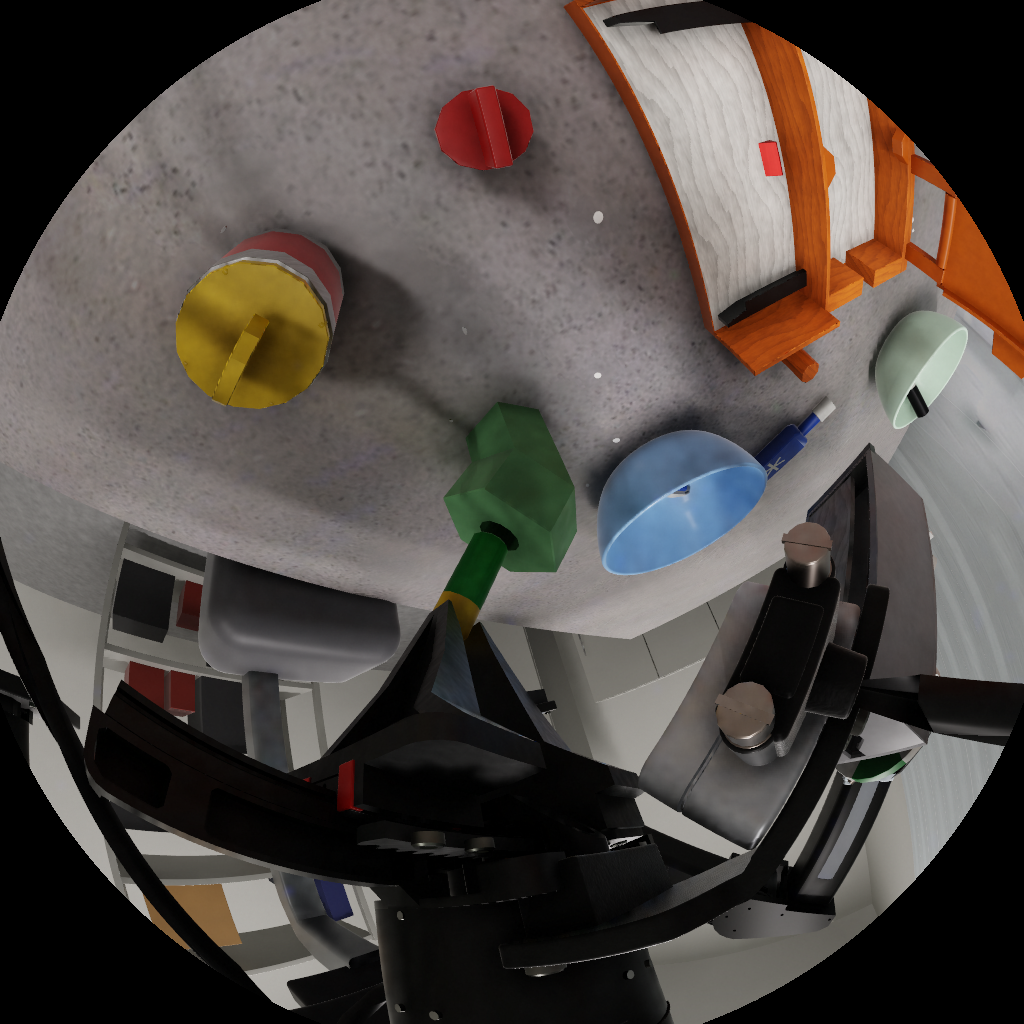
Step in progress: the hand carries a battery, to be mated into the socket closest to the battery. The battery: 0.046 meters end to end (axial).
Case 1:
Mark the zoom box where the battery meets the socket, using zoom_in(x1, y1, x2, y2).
zoom_in(390, 510, 550, 670)
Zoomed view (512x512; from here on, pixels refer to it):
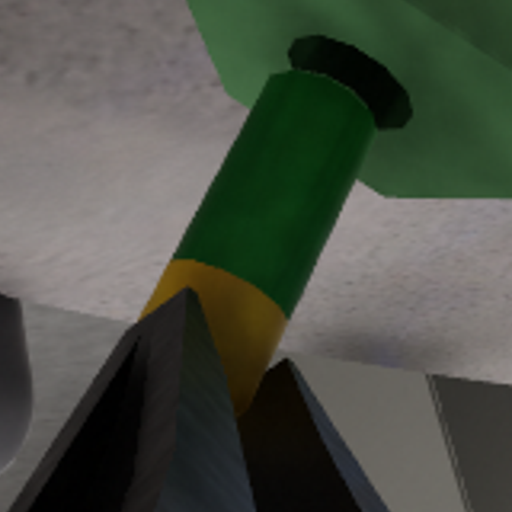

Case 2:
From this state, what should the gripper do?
Tilt the battery's tail end 5° left and 4° away from the camera, pivoting on its leading end. Shift the battery 0.1 cm right. Then push it straight in.
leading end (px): [323, 104]
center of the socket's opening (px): [349, 84]
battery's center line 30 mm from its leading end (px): [228, 290]
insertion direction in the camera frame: [0.46, -0.71, 0.53]
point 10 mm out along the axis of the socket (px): [313, 139]
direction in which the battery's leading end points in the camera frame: [0.36, -0.73, 0.58]
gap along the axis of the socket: 0.5 cm
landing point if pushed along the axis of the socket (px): [340, 77]
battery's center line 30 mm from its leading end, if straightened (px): [206, 283]
